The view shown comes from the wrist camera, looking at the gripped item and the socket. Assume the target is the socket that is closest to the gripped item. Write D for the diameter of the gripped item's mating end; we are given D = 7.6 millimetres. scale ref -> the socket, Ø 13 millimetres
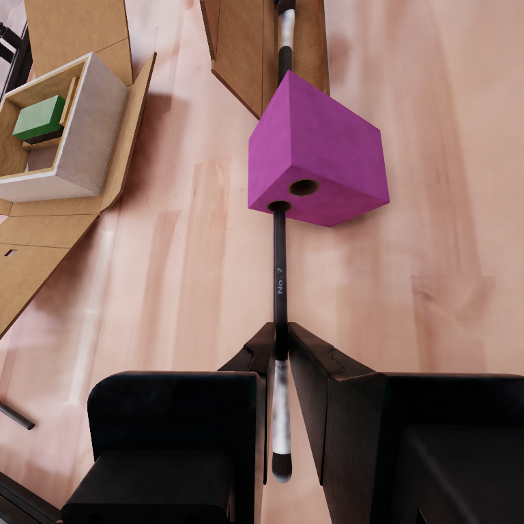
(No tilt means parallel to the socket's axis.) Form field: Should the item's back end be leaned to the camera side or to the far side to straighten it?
The back end should be leaned 2° to the camera side.
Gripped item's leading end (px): [279, 209]
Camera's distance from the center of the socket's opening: 11.4 cm

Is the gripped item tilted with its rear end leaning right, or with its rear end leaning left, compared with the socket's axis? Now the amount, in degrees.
0°

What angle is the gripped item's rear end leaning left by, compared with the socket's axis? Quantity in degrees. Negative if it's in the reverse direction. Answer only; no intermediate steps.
0
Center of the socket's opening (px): [279, 206]
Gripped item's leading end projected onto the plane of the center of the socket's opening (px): [279, 209]
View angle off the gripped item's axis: 66°
